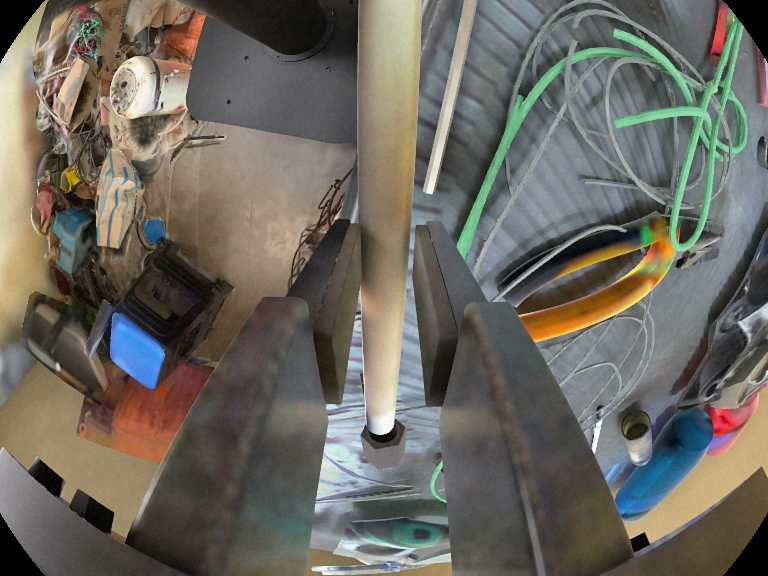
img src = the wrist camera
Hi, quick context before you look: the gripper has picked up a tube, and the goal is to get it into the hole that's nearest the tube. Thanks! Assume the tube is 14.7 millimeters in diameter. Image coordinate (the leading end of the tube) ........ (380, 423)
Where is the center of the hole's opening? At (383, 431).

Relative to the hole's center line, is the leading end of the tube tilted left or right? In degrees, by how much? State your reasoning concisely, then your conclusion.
Leading end at (380, 423)
50 mm back along its center line: (381, 364)
If it were straight, that would be at (373, 355)
The difference has a component of 6.9 px right
At about 2.43 px/mm, that's 6.9 / 2.43 = 2.8 mm
Its tail end leans asin(2.8 / 50) = 3° that way, so its leading end points left
So: 3° left
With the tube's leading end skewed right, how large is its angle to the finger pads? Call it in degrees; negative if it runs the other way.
0
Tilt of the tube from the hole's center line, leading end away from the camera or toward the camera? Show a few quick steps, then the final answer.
Leading end at (380, 423)
50 mm back along its center line: (381, 364)
If it were straight, that would be at (373, 355)
The difference has a component of 9.0 px toward the camera
At about 1.66 px/mm, that's 9.0 / 1.66 = 5.4 mm
Its tail end leans asin(5.4 / 50) = 6° that way, so its leading end points away from the camera
So: Away
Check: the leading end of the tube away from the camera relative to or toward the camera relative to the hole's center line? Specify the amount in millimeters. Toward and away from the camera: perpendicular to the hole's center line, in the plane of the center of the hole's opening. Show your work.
Leading end at (380, 423), hole at (383, 431)
Gap along the axis ≈ 11.4 mm
Pushed straight in, it lands at (381, 434)
Its miss has a component of 3.0 px toward the camera
Scale that way ≈ 1.46 px/mm
Offset = 3.0 / 1.46 = 2.1 mm
So: 2.1 mm toward
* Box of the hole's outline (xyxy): [369, 420, 397, 442]
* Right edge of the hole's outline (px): (397, 429)
